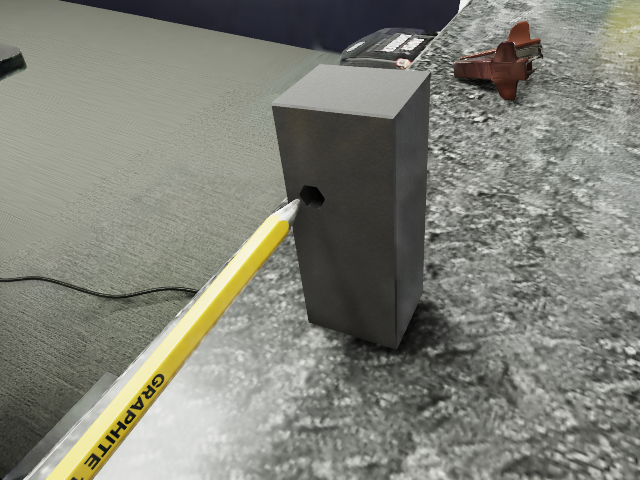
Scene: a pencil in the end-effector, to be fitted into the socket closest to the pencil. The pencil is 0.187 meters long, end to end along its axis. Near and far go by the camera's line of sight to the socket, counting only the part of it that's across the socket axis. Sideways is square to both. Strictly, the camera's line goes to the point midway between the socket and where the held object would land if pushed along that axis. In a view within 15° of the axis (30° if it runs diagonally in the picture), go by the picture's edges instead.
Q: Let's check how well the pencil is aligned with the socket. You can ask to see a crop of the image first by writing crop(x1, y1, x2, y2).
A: crop(200, 150, 350, 300)
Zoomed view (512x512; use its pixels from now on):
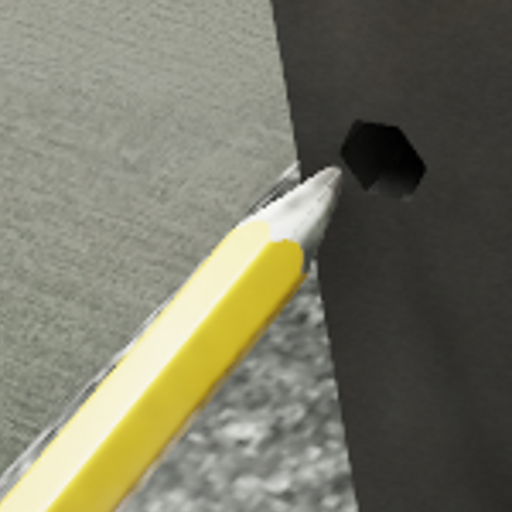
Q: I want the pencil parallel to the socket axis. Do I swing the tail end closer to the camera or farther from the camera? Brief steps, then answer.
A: Leading end at [338, 172]
30 mm back along its center line: [130, 425]
If it were straight, that would be at [145, 393]
The difference has a component of 40.3 px farther from the camera
At about 7.61 px/mm, that's 40.3 / 7.61 = 5.3 mm
Its tail end leans asin(5.3 / 30) = 10° that way, so its leading end points closer to the camera
So: Closer
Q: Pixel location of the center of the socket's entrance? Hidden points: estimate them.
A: [382, 160]
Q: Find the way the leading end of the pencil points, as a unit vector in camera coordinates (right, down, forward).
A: [0.50, -0.68, 0.53]
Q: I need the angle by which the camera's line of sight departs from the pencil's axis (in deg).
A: 56°
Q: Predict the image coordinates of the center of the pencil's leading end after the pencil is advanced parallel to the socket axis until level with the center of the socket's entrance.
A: [360, 146]
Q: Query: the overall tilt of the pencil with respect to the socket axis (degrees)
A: 10°
